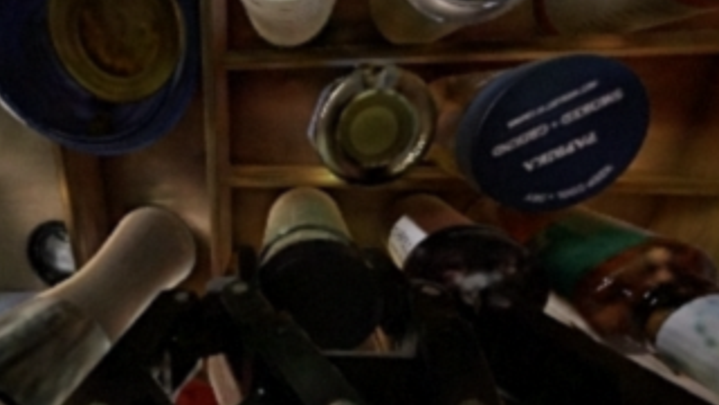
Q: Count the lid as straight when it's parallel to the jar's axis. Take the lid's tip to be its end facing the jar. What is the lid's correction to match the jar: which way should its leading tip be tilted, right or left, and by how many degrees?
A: Right, 8 degrees

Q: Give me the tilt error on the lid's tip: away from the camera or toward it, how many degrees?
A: Toward the camera, 7°

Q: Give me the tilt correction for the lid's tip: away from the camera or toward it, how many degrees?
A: Away from the camera, 7°

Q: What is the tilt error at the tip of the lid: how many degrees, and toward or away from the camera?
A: 7° toward the camera
